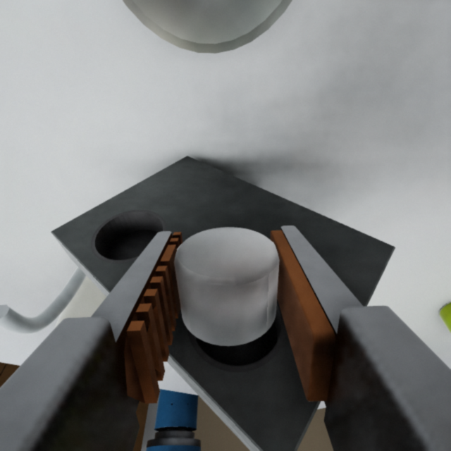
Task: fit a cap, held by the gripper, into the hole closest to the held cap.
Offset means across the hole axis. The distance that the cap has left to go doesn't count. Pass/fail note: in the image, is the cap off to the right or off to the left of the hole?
Off to the left
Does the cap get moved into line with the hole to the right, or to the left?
right
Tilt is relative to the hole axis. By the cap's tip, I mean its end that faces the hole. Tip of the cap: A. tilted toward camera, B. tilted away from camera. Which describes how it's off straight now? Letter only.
A
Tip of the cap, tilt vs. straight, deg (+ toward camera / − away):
19°
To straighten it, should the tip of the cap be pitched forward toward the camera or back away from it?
The tip should be pitched back away from the camera.
